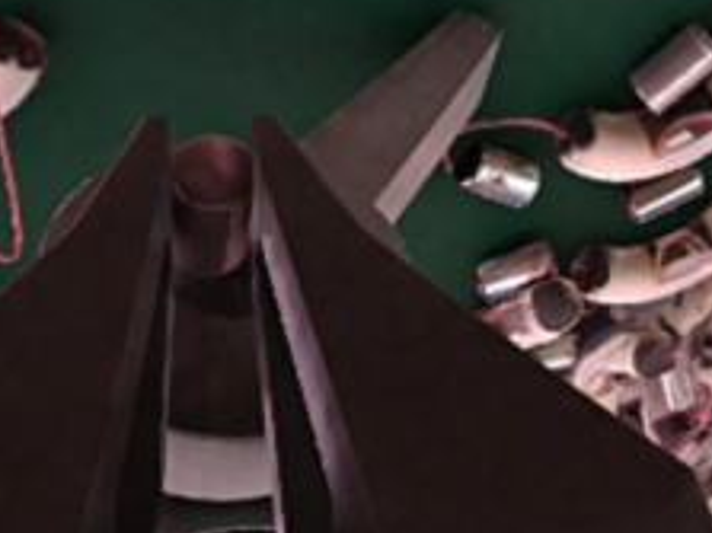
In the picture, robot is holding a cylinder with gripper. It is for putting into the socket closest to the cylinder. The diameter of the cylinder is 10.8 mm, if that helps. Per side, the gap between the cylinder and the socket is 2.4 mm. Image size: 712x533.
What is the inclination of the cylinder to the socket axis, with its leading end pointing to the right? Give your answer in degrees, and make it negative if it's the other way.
0
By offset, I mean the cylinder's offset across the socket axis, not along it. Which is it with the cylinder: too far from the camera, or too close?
Too far from the camera, 2 mm.
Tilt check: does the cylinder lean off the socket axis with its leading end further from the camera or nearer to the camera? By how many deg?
Further, 8 deg
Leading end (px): (207, 243)
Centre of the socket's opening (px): (228, 272)
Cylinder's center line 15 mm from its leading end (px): (213, 184)
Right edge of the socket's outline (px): (285, 279)
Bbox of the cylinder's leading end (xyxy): [167, 211, 246, 278]
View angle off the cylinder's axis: 30 deg
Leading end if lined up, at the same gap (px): (231, 258)
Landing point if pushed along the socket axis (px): (205, 258)
